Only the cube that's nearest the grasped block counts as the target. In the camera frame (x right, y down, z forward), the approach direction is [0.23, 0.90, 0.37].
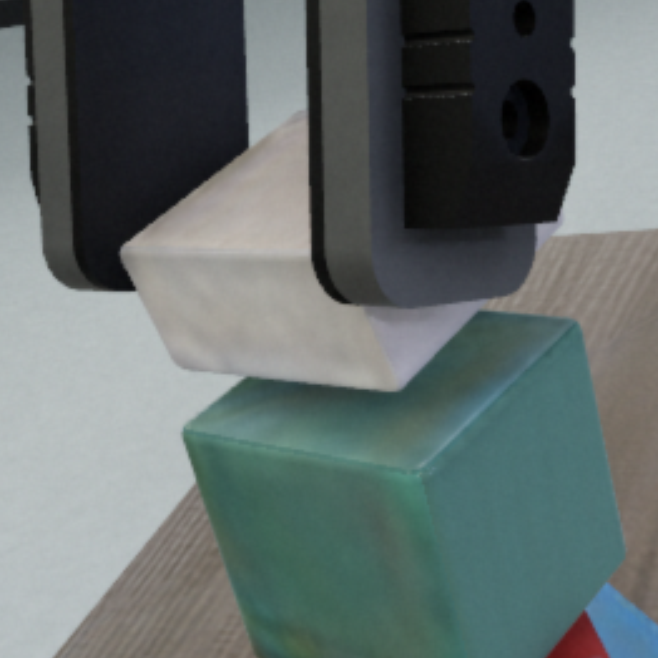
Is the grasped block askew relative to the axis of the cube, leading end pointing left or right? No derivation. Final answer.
Right

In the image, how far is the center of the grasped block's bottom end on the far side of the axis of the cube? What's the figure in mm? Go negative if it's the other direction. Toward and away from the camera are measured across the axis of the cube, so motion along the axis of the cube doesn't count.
6

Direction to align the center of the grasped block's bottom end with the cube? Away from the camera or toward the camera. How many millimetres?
Toward, 6 mm

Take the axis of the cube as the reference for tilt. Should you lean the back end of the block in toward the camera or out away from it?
away

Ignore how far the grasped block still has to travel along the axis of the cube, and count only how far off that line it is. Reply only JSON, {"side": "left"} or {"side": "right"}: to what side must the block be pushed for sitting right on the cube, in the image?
{"side": "left"}

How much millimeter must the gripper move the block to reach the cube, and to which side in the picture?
1 mm to the left

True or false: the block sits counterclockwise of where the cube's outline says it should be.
False.

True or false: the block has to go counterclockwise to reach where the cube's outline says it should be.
True.
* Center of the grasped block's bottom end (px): (370, 299)
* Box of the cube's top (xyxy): [167, 290, 588, 473]
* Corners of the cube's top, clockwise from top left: (167, 427), (347, 290), (588, 313), (421, 473)
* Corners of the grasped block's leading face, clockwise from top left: (174, 372), (343, 223), (571, 224), (406, 397)
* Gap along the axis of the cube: 5 mm
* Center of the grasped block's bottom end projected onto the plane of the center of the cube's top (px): (381, 344)
